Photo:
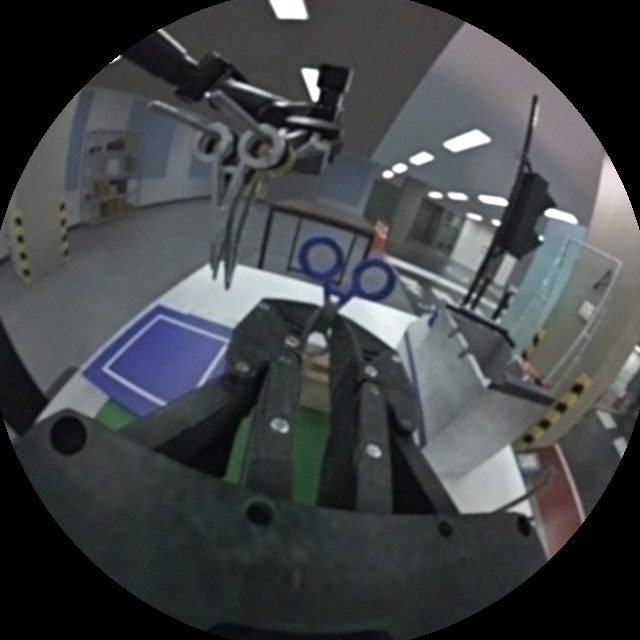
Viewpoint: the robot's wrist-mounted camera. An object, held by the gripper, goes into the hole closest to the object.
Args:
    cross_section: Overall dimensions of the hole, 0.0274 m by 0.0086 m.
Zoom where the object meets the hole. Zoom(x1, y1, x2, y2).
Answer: zoom(260, 230, 440, 410)
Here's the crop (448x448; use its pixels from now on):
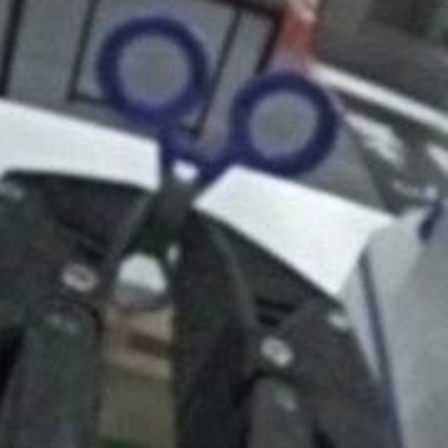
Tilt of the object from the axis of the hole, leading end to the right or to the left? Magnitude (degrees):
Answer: left, 5 degrees
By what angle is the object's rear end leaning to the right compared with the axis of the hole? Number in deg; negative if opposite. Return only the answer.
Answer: 5
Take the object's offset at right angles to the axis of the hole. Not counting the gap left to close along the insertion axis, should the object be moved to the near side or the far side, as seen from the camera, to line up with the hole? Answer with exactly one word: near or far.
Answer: near
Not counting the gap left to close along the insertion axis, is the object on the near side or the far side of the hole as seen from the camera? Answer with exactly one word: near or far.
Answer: far
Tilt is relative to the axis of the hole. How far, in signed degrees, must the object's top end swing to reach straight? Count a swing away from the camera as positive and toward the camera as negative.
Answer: -4°
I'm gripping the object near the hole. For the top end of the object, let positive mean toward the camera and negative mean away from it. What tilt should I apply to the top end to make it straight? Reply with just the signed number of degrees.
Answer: 4
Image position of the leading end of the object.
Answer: [122, 312]
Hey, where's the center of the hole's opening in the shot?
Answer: [174, 351]
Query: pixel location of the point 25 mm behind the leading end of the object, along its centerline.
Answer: [153, 243]
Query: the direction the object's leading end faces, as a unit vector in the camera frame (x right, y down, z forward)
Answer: [-0.36, 0.81, 0.46]
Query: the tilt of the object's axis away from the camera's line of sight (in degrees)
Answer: 53 degrees
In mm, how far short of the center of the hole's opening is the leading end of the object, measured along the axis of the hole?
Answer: 3.7 mm
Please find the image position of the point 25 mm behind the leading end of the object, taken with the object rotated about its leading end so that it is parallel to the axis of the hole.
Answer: [144, 244]
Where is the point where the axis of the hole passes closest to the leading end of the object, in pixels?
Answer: [177, 343]
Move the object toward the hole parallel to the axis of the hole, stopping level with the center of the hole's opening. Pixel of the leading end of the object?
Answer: [119, 321]
